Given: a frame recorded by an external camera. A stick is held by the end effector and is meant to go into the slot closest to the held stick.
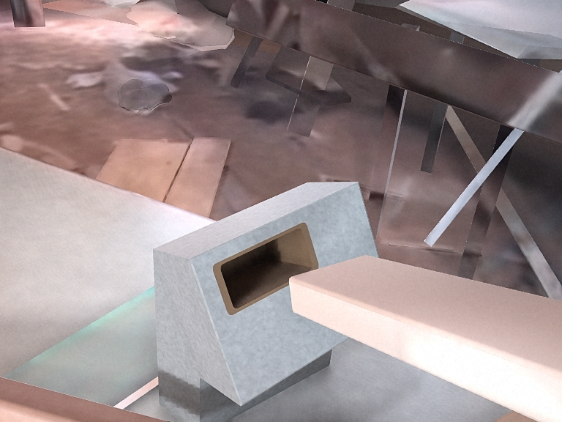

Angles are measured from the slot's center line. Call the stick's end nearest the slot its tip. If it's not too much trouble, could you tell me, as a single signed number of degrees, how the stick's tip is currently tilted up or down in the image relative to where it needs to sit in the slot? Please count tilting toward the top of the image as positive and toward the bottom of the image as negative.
+3°
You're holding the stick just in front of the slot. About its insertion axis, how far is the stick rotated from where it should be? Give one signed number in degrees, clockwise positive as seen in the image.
+10°
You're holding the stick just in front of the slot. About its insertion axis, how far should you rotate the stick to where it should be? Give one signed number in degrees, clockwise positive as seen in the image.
-10°
